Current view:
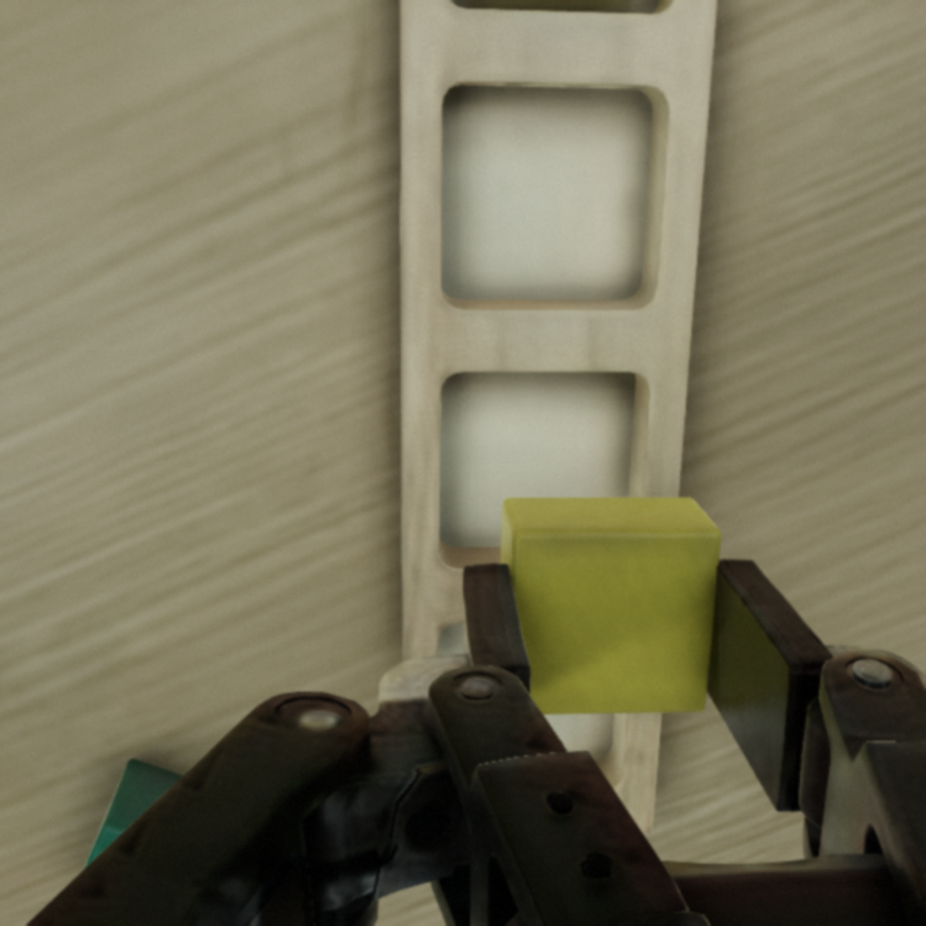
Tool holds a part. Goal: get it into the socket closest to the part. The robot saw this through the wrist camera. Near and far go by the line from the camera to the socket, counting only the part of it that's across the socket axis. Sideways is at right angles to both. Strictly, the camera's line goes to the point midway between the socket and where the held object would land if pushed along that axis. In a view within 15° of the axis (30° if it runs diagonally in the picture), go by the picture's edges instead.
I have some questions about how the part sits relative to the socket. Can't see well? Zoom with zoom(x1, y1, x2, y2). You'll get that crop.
zoom(280, 260, 800, 780)
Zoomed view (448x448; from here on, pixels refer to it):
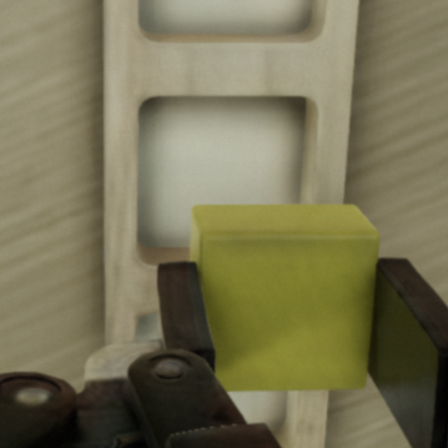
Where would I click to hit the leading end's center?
(269, 278)
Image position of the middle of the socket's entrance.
(226, 183)
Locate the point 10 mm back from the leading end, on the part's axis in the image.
(279, 299)
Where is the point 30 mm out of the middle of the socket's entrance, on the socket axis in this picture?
(249, 230)
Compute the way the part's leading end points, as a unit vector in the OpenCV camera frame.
[-0.07, -0.28, 0.96]
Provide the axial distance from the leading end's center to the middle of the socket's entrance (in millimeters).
30.2
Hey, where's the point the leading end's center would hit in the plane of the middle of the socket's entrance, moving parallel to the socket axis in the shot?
(243, 225)
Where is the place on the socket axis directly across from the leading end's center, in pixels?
(249, 230)
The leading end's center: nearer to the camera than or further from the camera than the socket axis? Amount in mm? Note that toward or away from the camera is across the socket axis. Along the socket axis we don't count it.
10.9 mm further
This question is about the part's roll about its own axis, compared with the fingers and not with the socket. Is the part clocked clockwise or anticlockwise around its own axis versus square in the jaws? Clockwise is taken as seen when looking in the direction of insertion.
clockwise
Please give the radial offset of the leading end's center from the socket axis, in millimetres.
10.9
